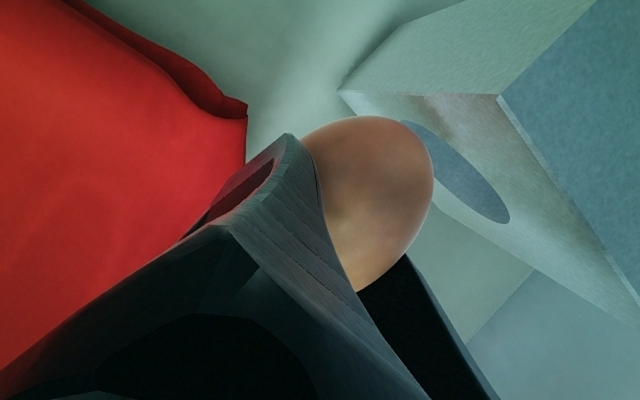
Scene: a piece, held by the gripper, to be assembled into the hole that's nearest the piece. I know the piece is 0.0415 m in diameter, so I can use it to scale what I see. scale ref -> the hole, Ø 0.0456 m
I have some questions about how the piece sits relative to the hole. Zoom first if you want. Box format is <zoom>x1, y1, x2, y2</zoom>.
<zoom>250, 0, 570, 320</zoom>
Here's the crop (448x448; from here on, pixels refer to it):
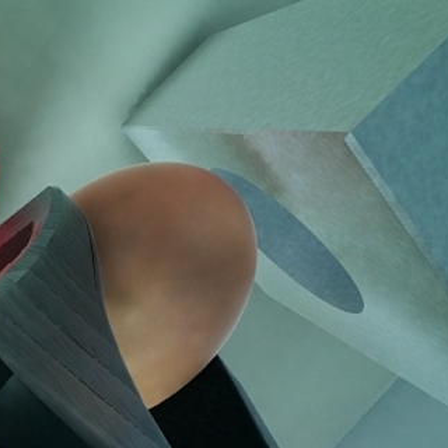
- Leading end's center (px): (232, 189)
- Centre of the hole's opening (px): (280, 241)
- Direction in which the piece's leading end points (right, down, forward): [0.73, -0.68, -0.07]
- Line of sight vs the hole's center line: 77.2 deg
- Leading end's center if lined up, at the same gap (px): (265, 255)
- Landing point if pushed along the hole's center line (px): (249, 172)
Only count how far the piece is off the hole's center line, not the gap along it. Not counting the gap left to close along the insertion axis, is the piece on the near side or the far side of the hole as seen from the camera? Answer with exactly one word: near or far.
near
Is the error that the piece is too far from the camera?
No
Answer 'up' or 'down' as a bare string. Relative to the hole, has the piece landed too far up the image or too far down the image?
up
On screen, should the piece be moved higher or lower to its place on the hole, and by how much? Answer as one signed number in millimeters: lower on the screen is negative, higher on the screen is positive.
-14.3 mm
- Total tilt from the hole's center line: 1.5 deg
